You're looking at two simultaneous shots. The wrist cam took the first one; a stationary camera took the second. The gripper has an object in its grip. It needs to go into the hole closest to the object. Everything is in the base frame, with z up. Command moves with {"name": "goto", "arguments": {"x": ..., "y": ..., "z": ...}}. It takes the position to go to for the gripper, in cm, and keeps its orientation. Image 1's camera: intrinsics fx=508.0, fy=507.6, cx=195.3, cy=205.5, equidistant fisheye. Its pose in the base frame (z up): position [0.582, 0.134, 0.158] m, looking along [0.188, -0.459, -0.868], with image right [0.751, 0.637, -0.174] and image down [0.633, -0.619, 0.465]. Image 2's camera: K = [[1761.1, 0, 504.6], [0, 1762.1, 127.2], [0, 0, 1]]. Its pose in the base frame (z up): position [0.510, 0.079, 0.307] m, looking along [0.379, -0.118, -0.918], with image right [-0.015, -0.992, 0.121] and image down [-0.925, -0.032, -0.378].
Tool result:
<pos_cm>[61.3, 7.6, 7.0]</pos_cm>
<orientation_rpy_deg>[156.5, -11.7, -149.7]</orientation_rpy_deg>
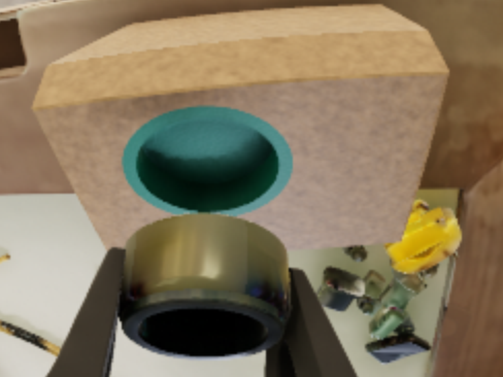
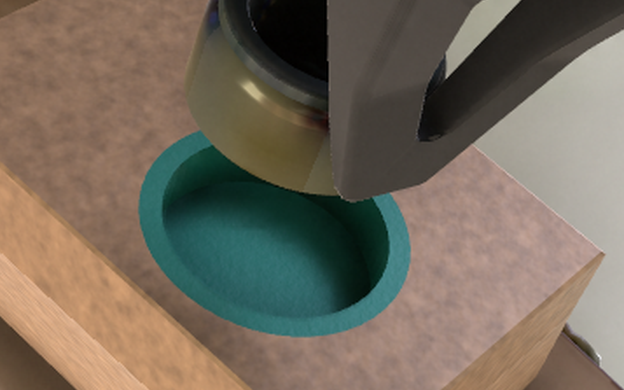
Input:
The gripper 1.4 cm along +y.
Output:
{"name": "goto", "arguments": {"x": 61.3, "y": 9.0, "z": 7.0}}
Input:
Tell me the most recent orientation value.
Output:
[156.5, -11.7, -149.7]
